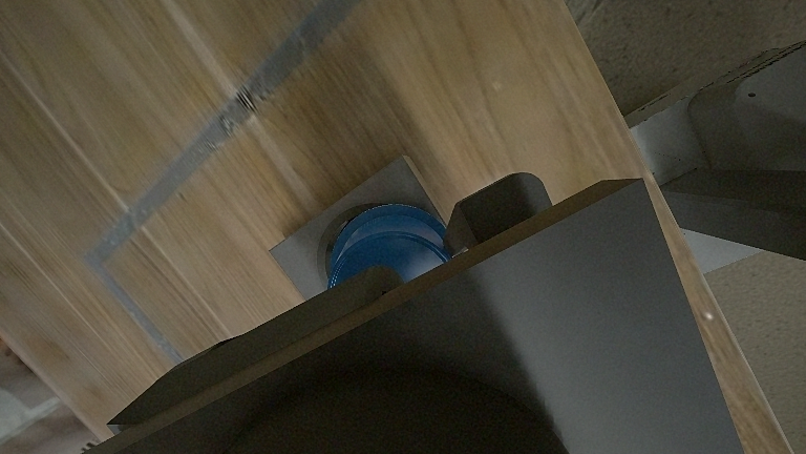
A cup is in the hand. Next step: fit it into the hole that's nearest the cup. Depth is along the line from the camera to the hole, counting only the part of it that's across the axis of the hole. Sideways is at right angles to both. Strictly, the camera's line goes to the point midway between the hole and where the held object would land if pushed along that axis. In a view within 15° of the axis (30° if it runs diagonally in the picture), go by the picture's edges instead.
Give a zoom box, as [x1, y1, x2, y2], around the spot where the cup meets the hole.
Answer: [260, 110, 540, 390]
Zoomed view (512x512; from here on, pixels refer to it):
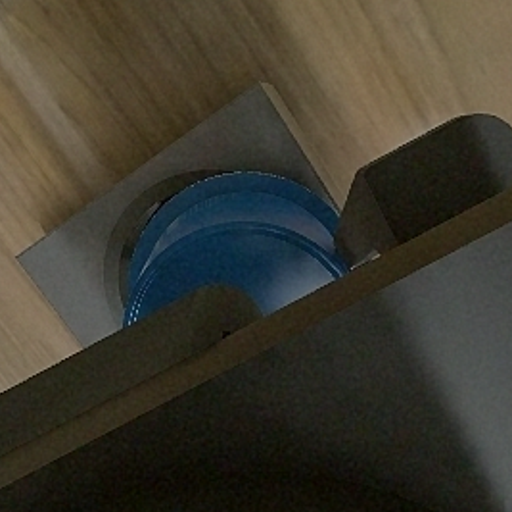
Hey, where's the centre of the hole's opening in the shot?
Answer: (217, 291)
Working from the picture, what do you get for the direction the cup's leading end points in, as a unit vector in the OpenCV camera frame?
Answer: [-0.02, -0.14, 0.99]
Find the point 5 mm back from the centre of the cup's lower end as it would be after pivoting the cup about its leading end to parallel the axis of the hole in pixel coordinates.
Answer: (243, 293)
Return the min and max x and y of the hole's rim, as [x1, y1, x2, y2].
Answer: [118, 187, 324, 385]
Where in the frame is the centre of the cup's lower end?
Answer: (246, 287)
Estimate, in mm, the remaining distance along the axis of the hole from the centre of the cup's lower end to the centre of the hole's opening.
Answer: 11.1 mm
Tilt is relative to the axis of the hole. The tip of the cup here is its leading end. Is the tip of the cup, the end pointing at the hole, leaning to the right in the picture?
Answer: No
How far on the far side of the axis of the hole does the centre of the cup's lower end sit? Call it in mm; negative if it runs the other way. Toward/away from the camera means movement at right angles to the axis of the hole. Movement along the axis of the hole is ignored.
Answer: -13.4
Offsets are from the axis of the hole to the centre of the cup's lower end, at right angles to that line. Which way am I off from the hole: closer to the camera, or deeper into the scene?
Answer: Closer to the camera.
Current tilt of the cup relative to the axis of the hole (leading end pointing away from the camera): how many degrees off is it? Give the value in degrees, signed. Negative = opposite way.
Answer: +11
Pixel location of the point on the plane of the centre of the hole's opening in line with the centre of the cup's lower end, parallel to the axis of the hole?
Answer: (252, 275)
